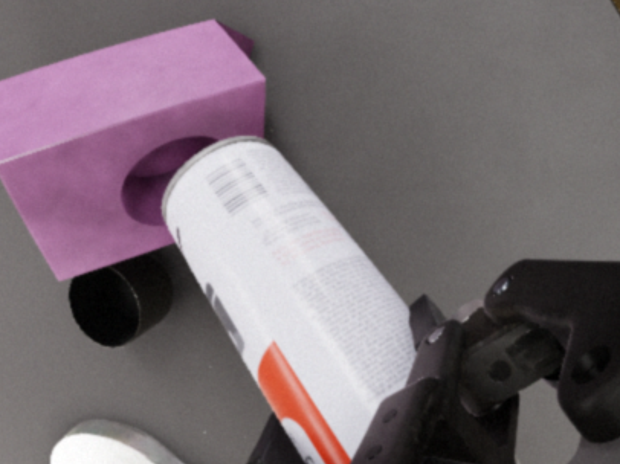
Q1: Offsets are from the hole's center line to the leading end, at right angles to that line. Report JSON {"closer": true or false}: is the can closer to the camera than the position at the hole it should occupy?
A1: {"closer": true}

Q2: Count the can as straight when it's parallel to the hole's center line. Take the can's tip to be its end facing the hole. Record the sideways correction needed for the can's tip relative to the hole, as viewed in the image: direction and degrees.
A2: Right, 5°

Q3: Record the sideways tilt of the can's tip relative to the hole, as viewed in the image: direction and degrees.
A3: Left, 5°

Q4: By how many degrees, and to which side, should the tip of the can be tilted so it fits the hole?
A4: 5° to the right

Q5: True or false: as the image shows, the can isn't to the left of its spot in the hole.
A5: True
